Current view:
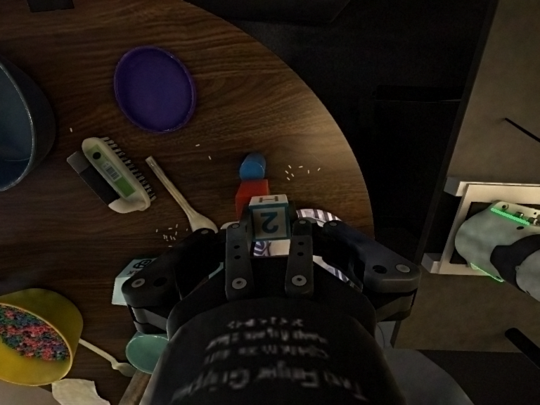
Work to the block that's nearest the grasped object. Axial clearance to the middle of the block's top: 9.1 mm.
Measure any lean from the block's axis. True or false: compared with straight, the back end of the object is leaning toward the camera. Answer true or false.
true

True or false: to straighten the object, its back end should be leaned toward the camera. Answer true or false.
false

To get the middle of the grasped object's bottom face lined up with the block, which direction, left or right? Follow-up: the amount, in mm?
Left, 16.6 mm

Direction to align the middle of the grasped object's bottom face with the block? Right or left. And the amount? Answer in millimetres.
Left, 16.6 mm

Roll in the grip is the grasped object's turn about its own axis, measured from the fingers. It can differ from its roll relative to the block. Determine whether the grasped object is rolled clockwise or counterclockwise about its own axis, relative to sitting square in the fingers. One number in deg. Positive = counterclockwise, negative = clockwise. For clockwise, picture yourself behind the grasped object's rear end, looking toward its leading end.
1

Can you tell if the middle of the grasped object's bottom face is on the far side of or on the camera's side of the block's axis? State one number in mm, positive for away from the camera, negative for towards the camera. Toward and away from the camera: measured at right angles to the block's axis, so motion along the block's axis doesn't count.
-5.3

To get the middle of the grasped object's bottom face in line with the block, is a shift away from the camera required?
Yes

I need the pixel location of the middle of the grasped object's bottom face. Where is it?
(270, 211)

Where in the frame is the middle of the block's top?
(252, 211)

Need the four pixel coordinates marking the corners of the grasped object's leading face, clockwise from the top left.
(251, 196), (285, 193), (288, 226), (254, 228)

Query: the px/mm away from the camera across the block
1.0

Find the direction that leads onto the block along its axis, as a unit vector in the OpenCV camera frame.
[0.00, -0.35, 0.94]

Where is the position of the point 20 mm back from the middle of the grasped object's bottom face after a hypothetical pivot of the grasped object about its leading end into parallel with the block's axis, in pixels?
(270, 220)

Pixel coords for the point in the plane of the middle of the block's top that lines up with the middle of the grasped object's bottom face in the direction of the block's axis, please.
(270, 207)
